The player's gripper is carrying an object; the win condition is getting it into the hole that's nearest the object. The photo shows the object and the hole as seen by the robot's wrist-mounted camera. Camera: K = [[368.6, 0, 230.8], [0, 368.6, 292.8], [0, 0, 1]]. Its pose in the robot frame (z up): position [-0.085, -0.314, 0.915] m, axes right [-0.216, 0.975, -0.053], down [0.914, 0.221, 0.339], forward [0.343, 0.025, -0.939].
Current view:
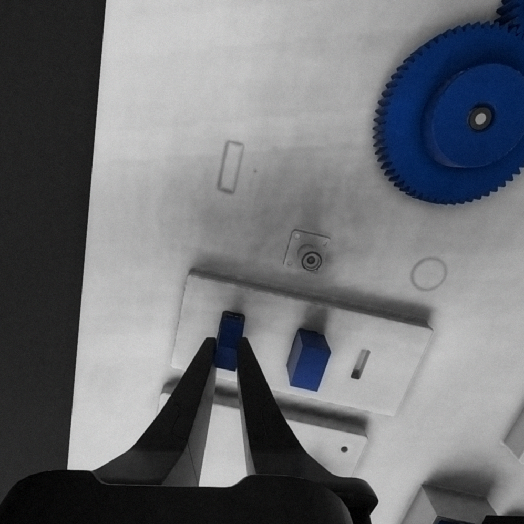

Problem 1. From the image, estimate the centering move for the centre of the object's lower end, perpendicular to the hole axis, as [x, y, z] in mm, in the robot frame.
[0.3, -0.2, 0.0]

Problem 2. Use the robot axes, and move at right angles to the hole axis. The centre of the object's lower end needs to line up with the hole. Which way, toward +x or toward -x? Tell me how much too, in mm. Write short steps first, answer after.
Move to the right ≈ -0.2 mm, along [-0.10, 0.99, 0.00]
Move further from the camera ≈ 0.3 mm, along [0.99, 0.10, 0.00]
x: -0.2 × -0.1 + 0.3 × 0.99 = 0.3 mm
So: 0.3 mm +x

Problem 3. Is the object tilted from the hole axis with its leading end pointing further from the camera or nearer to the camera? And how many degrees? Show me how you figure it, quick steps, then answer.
Leading end at (229, 334)
20 mm back along its center line: (227, 352)
If it were straight, that would be at (227, 355)
The difference has a component of 3.2 px nearer to the camera
At about 2.09 px/mm, that's 3.2 / 2.09 = 1.5 mm
Its rear end leans asin(1.5 / 20) = 4° that way, so its leading end points further from the camera
So: 4 deg further

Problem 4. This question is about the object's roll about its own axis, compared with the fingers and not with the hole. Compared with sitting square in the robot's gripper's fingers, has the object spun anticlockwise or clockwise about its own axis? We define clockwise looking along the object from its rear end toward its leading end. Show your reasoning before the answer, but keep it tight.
Across its leading end, its midline runs from (222, 332) to (236, 335)
Square in the fingers, that would run from (222, 334) to (237, 334)
So it's rolled about 12° clockwise
So: Clockwise

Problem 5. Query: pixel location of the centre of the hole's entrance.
(229, 333)

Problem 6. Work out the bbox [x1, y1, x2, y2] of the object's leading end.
[219, 314, 240, 353]

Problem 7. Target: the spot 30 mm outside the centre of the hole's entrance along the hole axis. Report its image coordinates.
(225, 367)

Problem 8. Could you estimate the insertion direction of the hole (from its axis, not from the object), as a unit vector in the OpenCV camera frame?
[0.05, -0.34, 0.94]

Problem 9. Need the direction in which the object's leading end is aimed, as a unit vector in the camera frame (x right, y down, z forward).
[0.05, -0.27, 0.96]

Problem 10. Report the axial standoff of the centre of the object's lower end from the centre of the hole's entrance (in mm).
0.8

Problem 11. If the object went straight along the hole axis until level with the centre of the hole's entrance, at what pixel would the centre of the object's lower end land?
(230, 333)

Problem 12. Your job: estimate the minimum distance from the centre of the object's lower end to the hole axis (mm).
0.4
